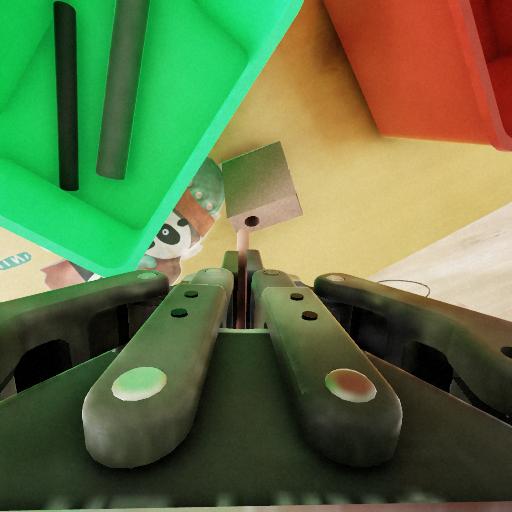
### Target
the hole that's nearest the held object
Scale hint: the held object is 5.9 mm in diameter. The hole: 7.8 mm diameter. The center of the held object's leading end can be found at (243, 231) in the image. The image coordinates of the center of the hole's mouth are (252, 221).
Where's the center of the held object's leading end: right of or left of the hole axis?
left
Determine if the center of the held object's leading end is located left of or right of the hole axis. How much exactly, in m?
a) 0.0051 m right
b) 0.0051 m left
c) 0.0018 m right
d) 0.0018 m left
b
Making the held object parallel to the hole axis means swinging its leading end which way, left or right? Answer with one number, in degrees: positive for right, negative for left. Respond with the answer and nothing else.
-7
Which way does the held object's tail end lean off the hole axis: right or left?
left
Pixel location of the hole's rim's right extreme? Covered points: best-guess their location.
(259, 220)
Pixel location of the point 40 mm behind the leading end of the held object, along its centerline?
(241, 302)
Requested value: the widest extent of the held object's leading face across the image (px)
12 px
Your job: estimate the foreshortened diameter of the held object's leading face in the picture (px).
8 px
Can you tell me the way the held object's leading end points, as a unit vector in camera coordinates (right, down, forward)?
[0.00, -0.78, 0.62]
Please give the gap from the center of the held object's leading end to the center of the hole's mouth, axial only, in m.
0.0060 m
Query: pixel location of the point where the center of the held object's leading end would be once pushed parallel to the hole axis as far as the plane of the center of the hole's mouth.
(242, 222)
